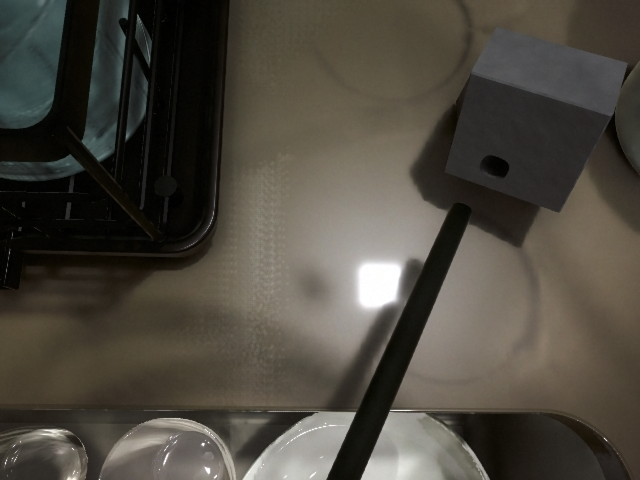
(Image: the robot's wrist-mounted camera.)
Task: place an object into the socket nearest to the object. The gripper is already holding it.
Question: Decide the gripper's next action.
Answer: Swing the object's tail end 6° away from the camera, pivoting on its leading end. Shift the object 4 mm right. Then push it straight in.
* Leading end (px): (461, 209)
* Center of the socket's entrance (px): (494, 167)
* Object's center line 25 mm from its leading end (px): (440, 257)
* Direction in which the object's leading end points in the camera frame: [0.42, -0.64, 0.64]
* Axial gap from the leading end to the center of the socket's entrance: 26 mm
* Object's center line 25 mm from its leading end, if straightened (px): (437, 261)
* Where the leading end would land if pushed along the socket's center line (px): (483, 162)
